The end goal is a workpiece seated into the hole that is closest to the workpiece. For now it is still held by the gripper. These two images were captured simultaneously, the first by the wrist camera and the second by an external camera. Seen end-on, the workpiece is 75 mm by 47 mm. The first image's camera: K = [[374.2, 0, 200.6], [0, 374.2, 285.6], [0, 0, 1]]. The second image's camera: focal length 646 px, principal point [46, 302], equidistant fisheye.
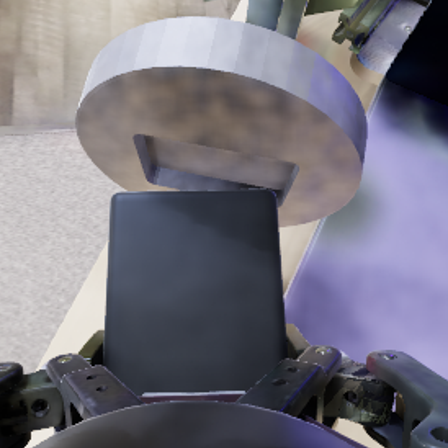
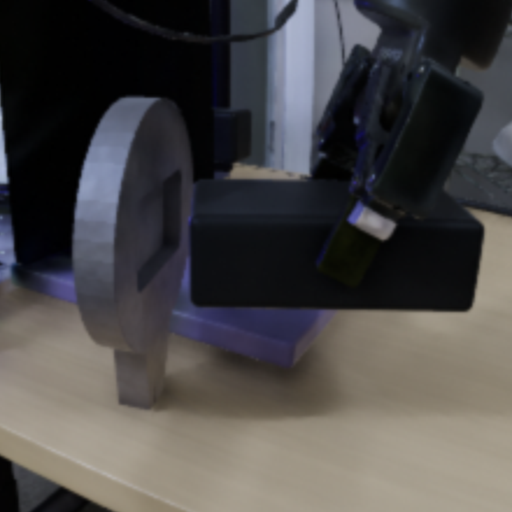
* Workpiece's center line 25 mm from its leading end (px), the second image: [239, 239]
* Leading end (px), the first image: [194, 209]
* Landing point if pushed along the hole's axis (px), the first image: [202, 175]
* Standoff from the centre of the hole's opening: 1.9 cm
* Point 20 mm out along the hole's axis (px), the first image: [206, 211]
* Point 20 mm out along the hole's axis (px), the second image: [197, 230]
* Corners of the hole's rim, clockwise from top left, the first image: [130, 132], [302, 164], [280, 209], [147, 183]
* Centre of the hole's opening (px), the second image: [161, 226]
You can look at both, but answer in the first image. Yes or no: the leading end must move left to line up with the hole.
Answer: No
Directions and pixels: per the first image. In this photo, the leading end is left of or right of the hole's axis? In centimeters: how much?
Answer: Left, 0.6 cm
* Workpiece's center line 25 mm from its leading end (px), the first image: [195, 256]
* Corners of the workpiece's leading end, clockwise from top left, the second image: [193, 180], [195, 253], [189, 306], [188, 219]
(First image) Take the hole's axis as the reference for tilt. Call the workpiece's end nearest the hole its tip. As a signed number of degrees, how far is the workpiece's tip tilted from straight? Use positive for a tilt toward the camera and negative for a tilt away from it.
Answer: -4°
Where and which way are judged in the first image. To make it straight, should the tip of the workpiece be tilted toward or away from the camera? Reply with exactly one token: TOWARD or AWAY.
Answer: TOWARD
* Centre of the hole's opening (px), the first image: [214, 175]
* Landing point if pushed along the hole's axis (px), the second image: [157, 234]
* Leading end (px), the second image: [192, 238]
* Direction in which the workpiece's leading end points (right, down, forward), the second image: [-0.96, -0.02, 0.26]
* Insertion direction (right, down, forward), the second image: [-0.89, -0.15, 0.44]
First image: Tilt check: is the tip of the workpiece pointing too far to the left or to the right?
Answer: left
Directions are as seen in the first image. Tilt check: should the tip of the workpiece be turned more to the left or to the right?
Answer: right
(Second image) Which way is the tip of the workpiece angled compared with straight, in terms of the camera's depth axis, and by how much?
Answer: Toward the camera, 11°
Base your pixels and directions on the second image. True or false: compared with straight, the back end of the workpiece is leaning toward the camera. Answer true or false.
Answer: false
